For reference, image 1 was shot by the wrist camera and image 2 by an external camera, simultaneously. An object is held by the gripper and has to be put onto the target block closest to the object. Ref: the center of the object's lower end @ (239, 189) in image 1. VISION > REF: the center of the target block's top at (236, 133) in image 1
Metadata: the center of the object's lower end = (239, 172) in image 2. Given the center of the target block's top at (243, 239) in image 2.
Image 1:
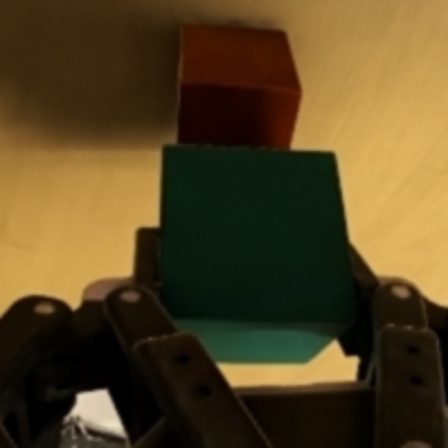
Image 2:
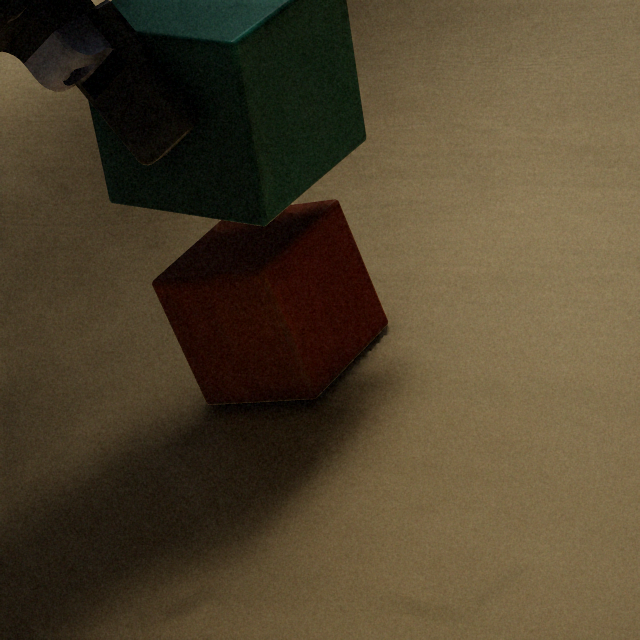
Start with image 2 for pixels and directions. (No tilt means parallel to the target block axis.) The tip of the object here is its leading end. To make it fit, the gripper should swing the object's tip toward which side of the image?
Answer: Right
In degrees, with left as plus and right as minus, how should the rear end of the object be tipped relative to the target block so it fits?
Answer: +12°
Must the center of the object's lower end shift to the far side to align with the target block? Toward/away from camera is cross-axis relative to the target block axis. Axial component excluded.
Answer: Yes
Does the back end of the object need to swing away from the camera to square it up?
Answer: Yes
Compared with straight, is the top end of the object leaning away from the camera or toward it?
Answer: Toward
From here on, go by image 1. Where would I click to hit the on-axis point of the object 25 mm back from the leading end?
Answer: (242, 263)
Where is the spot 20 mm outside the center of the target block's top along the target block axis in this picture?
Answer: (239, 176)
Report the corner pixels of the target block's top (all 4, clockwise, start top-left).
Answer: (179, 81), (305, 90), (283, 180), (173, 172)
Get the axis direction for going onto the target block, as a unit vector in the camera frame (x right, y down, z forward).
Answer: [0.12, -0.71, 0.69]
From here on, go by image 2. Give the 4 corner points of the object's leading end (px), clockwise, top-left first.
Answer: (108, 204), (216, 120), (369, 140), (265, 229)
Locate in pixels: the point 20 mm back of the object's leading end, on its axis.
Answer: (226, 103)
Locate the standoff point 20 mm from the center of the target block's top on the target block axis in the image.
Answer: (215, 173)
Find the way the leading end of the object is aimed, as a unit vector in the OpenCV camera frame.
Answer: [0.15, 0.86, 0.49]
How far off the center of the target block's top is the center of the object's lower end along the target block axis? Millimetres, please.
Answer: 19 mm
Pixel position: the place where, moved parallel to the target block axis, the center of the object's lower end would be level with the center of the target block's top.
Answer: (266, 234)
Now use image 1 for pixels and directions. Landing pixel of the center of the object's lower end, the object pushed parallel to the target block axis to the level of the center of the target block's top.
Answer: (237, 150)
